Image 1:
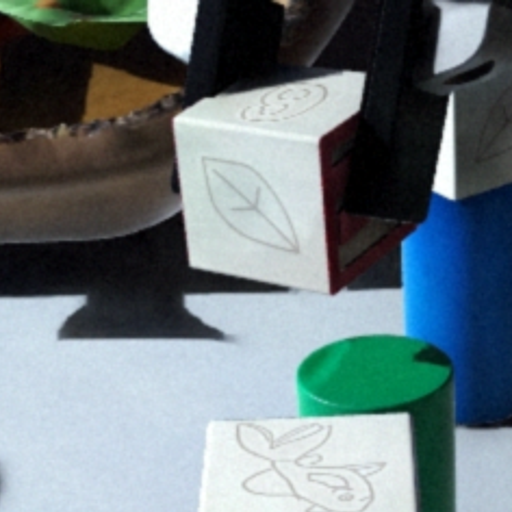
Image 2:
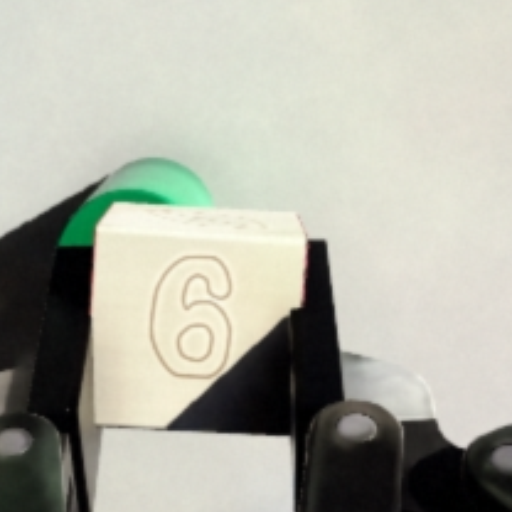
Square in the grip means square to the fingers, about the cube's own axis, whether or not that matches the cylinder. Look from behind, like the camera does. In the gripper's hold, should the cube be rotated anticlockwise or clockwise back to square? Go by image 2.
It should be rotated anticlockwise by 5 degrees.
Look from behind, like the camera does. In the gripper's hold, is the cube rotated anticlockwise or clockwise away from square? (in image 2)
It's rotated clockwise by 5 degrees.
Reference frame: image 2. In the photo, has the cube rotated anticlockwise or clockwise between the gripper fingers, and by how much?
It has rotated 5° clockwise between the fingers.
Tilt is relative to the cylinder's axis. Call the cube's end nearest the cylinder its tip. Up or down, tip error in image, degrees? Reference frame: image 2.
Down 2°
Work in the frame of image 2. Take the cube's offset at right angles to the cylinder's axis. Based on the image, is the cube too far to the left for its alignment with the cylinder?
No
